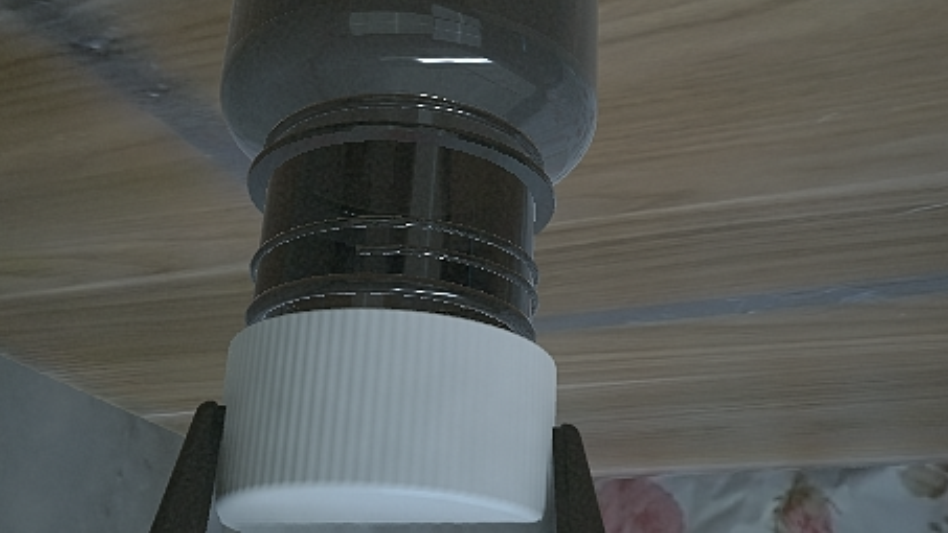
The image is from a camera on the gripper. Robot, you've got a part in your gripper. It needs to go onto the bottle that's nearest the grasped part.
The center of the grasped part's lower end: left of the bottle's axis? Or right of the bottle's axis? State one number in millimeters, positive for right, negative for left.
0.5
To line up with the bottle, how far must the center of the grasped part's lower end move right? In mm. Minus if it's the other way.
-0.5
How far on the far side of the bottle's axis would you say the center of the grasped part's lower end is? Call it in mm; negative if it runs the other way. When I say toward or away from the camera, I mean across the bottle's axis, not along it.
2.1
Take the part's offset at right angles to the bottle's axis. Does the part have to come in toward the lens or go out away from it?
in
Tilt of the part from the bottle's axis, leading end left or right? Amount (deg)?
0 degrees
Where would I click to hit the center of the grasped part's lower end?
(392, 363)
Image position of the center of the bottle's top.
(389, 342)
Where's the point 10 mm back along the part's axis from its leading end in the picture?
(386, 449)
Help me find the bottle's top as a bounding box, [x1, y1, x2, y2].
[244, 288, 535, 386]
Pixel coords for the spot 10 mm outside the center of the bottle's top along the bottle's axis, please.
(382, 428)
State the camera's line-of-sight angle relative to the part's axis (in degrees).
73
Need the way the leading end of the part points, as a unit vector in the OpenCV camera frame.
[0.05, -0.89, 0.44]
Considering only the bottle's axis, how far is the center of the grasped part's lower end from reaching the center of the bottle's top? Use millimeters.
1.8 mm
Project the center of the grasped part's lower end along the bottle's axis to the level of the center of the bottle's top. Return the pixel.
(393, 348)
